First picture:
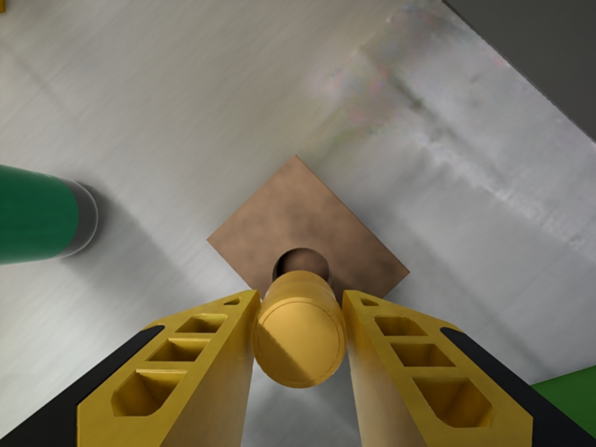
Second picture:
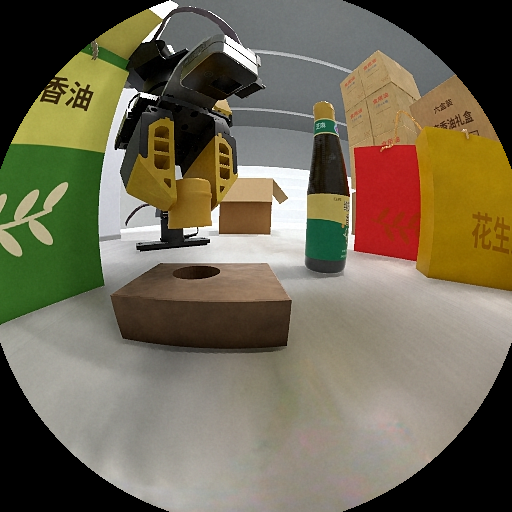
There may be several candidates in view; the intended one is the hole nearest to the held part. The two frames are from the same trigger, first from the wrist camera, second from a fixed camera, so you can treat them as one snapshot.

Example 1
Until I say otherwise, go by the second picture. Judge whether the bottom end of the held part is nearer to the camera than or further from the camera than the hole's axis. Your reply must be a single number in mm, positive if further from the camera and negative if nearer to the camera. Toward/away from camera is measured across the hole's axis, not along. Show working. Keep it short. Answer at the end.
Leading end at [190, 227], hole at [196, 271]
Gap along the axis ≈ 33.5 mm
Pushed straight in, it lands at [192, 270]
Its miss has a component of 1.9 px further from the camera
Scale that way ≈ 0.35 px/mm
Offset = 1.9 / 0.35 = 5.4 mm
=> 5.4
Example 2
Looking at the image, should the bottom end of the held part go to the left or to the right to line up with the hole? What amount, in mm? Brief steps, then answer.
Leading end at [190, 227], hole at [196, 271]
Gap along the axis ≈ 33.5 mm
Pushed straight in, it lands at [192, 270]
Its miss has a component of 4.0 px to the left
Scale that way ≈ 1.28 px/mm
Offset = 4.0 / 1.28 = 3.1 mm
=> 3.1 mm right
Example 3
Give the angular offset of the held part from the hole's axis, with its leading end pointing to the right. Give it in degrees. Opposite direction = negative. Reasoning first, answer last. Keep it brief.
Leading end at [190, 227]
30 mm back along its center line: [189, 187]
If it were straight, that would be at [190, 187]
The difference has a component of 1.1 px to the left
At about 1.31 px/mm, that's 1.1 / 1.31 = 0.8 mm
Its tail end leans asin(0.8 / 30) = 2° that way, so its leading end points to the right
=> 2
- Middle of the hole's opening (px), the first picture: [302, 277]
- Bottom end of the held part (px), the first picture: [299, 305]
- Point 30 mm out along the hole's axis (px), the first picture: [300, 290]
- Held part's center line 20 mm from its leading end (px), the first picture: [299, 324]
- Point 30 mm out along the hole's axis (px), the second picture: [194, 231]
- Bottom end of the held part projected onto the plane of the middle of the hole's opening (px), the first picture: [301, 287]
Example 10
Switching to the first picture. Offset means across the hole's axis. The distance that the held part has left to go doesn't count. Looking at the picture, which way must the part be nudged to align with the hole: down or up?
Up
